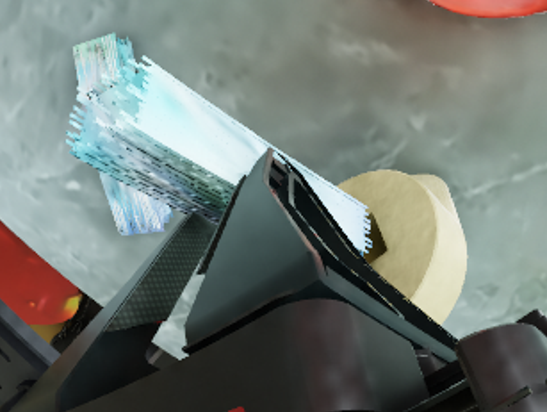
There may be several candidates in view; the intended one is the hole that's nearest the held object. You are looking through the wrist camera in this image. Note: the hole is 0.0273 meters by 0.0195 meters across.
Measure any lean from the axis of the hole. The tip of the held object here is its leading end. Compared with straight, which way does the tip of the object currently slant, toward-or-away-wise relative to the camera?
Away from the camera
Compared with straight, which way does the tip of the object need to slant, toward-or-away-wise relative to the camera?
Toward the camera
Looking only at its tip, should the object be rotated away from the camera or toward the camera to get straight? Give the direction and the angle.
Toward the camera, 13°
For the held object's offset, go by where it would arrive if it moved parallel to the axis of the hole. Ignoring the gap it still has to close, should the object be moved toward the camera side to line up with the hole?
Yes
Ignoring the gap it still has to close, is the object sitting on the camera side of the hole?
No
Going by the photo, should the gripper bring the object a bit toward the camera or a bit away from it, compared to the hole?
A bit toward the camera, 4 mm.
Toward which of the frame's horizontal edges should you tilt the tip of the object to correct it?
Toward the bottom edge
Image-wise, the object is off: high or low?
High
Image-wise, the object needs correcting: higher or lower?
Lower
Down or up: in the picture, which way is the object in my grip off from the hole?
up
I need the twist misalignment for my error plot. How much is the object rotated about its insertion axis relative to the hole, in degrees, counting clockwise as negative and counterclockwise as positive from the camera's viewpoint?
-23°
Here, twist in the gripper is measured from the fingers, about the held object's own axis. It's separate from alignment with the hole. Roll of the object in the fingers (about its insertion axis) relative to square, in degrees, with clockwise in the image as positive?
22°
